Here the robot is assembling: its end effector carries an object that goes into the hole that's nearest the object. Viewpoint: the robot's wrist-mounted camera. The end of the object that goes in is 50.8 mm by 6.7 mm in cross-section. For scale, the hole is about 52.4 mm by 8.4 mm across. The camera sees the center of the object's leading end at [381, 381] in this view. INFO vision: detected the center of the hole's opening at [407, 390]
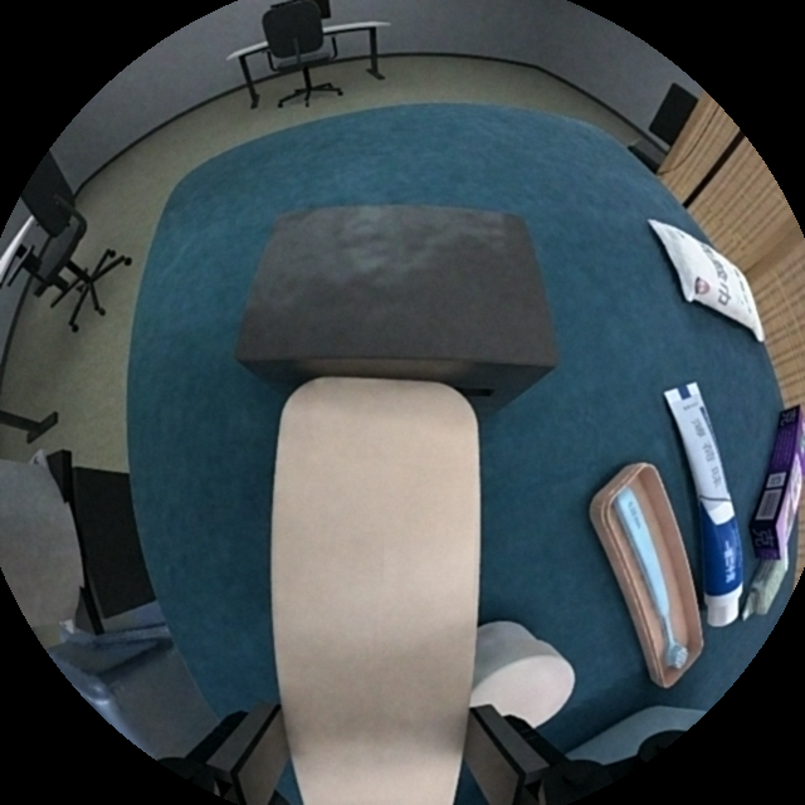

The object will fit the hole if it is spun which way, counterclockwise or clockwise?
counterclockwise
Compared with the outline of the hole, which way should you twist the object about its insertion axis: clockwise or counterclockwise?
Twist it counterclockwise.
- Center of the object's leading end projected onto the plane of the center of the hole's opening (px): [381, 379]
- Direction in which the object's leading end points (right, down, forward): [0.02, -0.95, 0.32]
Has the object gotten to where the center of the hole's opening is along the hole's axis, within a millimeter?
Yes
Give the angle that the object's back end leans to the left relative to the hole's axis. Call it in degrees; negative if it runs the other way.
0
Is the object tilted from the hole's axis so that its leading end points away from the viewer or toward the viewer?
Away
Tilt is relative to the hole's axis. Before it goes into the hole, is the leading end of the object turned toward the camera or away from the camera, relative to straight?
away
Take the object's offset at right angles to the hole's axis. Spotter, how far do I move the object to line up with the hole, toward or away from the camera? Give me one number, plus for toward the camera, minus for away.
-10 mm
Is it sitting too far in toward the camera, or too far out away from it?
Too far in toward the camera
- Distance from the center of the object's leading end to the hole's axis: 12 mm
